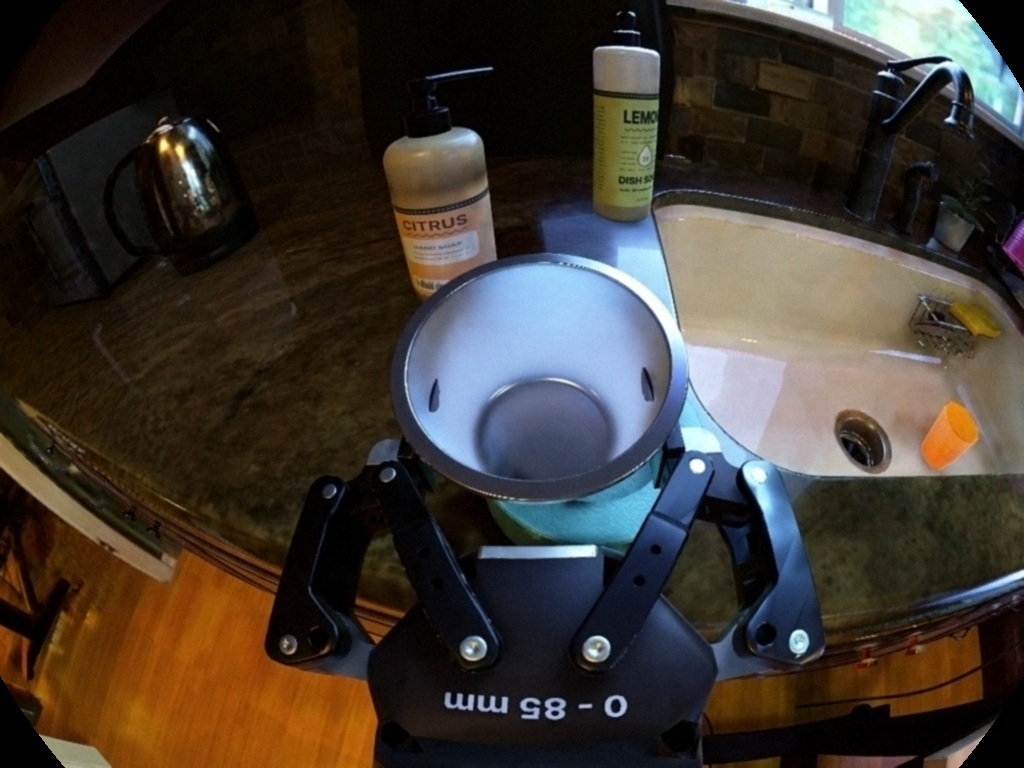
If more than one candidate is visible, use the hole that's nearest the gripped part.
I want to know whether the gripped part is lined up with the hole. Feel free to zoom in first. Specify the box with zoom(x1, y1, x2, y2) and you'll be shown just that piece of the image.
zoom(310, 260, 750, 700)
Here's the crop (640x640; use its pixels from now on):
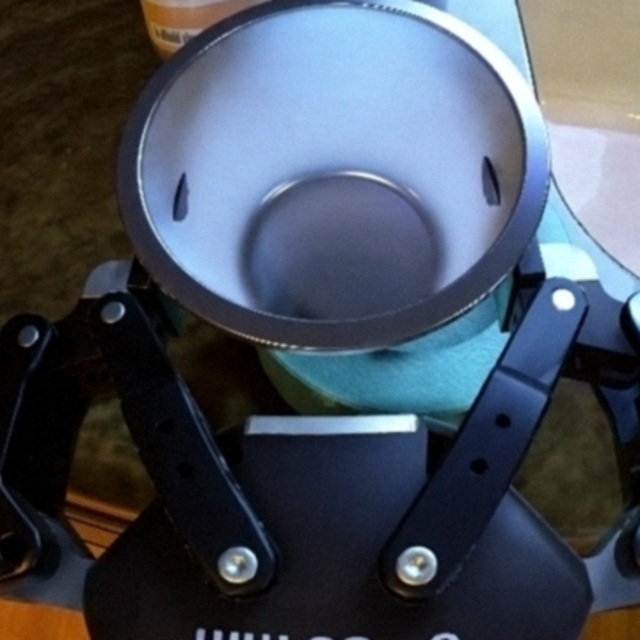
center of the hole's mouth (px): [411, 251]
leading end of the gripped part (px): [341, 255]
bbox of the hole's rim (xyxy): [299, 170, 519, 351]
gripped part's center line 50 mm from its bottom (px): [331, 153]
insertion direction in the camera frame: [0.08, 0.68, 0.73]
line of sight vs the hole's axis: 36°
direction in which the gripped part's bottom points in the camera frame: [0.11, 0.54, 0.83]
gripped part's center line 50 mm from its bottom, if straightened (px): [337, 124]
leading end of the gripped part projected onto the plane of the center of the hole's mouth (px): [341, 268]
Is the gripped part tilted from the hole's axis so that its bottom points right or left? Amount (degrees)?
right, 1°
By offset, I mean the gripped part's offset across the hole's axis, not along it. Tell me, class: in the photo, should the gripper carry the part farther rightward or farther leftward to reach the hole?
It should carry it farther rightward.
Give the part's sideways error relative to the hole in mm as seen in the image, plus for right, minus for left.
-20 mm
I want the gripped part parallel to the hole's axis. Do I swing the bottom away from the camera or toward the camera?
toward
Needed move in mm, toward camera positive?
-7 mm
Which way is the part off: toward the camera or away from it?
Toward the camera, 7 mm.
